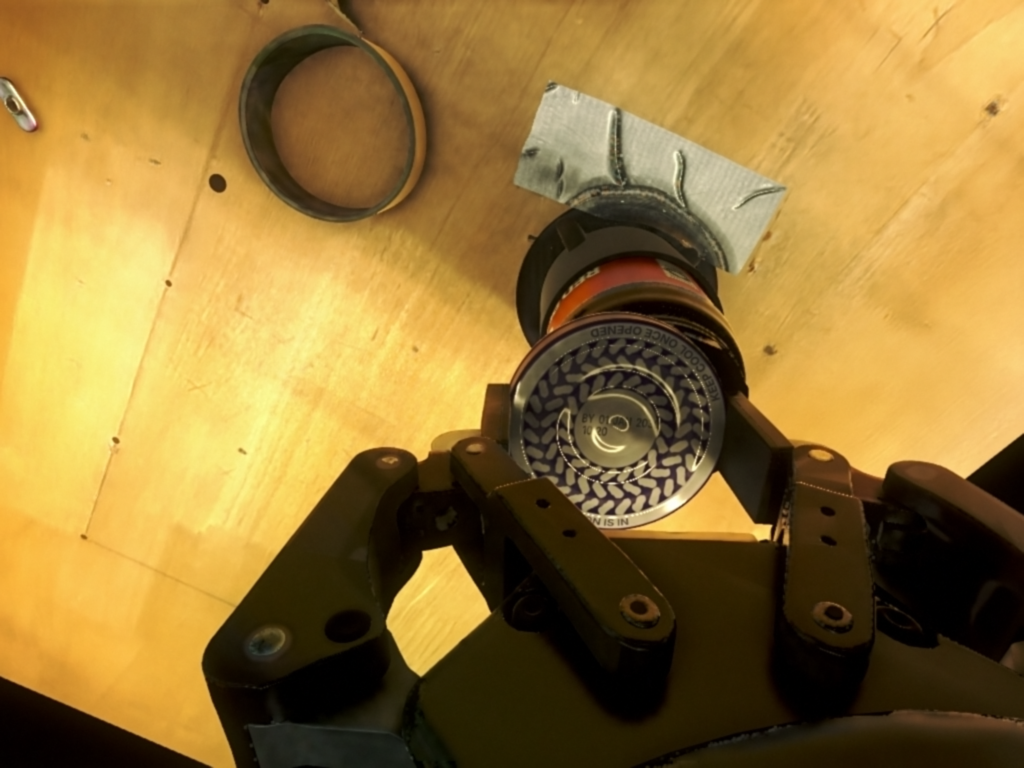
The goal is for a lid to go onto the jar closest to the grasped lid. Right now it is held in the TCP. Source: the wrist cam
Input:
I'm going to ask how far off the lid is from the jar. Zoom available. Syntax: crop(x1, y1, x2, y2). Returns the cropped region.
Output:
crop(330, 70, 830, 570)
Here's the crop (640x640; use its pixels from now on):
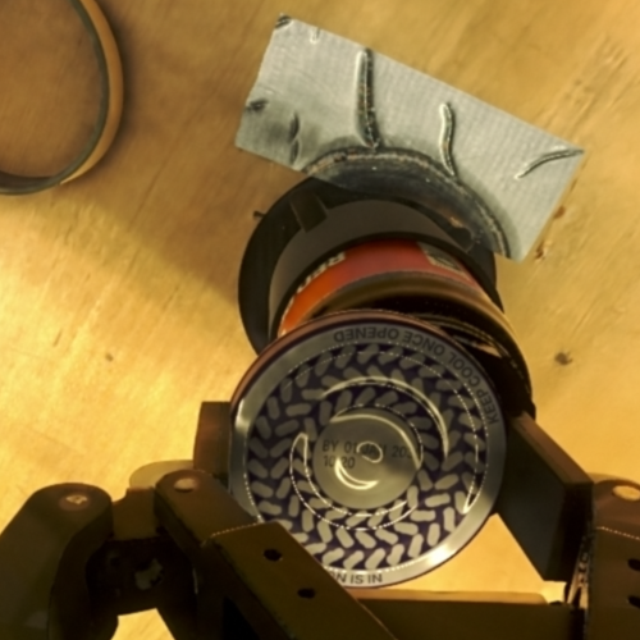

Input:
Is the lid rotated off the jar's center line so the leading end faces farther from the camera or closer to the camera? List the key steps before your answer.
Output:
If it were straight, the lid would be seen about 29° from end-on
It's seen about 21° from end-on
Its rear end leans 29 - 21 = 8° closer to the camera, so its leading end points farther from the camera
So: farther

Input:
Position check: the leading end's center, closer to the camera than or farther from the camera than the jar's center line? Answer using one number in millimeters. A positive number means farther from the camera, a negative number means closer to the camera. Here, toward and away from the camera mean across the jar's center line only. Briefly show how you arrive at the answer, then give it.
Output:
Leading end at (359, 448), jar at (413, 446)
Gap along the axis ≈ 7.3 mm
Pushed straight on, it lands at (357, 433)
Its miss has a component of 24.3 px closer to the camera
Scale that way ≈ 3.56 px/mm
Offset = 24.3 / 3.56 = 6.8 mm
So: -6.8

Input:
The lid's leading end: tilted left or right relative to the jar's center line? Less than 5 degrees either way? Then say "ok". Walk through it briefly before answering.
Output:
Leading end at (359, 448)
10 mm back along its center line: (367, 462)
If it were straight, that would be at (362, 469)
The difference has a component of 6.0 px right
At about 4.52 px/mm, that's 6.0 / 4.52 = 1.3 mm
Its rear end leans asin(1.3 / 10) = 7° that way, so its leading end points left
So: left
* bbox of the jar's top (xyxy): [295, 335, 536, 542]
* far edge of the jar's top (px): (434, 542)
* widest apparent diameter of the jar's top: 245 px
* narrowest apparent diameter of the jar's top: 206 px
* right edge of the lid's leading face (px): (496, 412)
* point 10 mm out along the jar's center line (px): (419, 467)
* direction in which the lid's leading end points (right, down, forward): [0.00, -0.25, 0.97]
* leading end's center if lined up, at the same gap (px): (417, 461)
